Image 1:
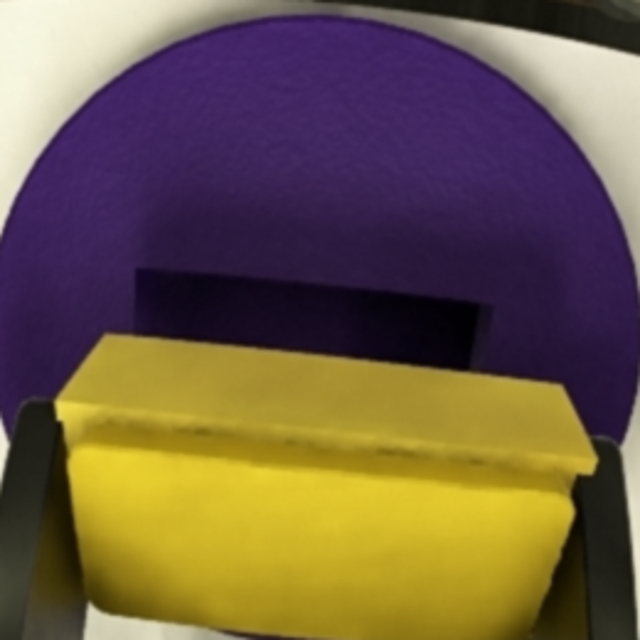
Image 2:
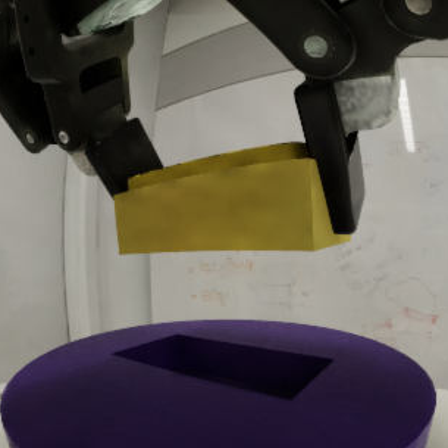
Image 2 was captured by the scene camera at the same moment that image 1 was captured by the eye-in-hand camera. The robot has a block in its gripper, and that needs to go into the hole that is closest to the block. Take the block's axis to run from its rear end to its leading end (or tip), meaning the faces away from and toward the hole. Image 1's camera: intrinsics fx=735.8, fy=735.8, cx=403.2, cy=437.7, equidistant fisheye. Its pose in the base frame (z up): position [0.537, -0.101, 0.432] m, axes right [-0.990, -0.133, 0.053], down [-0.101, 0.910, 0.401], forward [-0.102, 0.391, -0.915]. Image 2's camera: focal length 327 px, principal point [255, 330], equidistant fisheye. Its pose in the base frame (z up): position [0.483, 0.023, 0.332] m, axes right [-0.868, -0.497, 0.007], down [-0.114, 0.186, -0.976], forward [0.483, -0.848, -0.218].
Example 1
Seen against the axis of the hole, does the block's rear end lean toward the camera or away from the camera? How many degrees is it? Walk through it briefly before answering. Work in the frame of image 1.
If it were straight, the block would be seen about 25° from end-on
It's seen about 33° from end-on
Its rear end leans 33 - 25 = 8° away from the camera, so its leading end points toward the camera
Answer: Away, 8°
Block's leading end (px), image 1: [323, 455]
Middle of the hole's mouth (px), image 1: [304, 373]
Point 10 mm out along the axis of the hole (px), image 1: [300, 391]
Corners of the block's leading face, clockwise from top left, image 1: [104, 333], [562, 384], [512, 558], [116, 517]
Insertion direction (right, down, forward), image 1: [-0.05, -0.40, 0.91]
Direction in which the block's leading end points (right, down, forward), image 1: [-0.04, -0.52, 0.85]
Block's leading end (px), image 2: [229, 244]
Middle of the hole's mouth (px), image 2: [216, 357]
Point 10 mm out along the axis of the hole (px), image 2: [215, 326]
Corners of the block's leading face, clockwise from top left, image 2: [119, 254], [184, 242], [351, 241], [314, 251]
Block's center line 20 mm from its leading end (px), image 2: [224, 176]
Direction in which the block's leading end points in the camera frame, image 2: [0.05, 0.94, 0.33]
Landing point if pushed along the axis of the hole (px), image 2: [229, 360]
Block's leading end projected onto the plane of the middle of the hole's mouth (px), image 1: [332, 377]

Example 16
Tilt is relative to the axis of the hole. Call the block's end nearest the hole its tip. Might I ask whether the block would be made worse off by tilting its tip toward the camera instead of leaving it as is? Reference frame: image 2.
No

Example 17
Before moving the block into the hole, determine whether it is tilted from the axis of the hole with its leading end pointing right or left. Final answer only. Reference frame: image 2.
Right

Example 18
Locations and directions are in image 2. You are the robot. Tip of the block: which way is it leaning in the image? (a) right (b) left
a
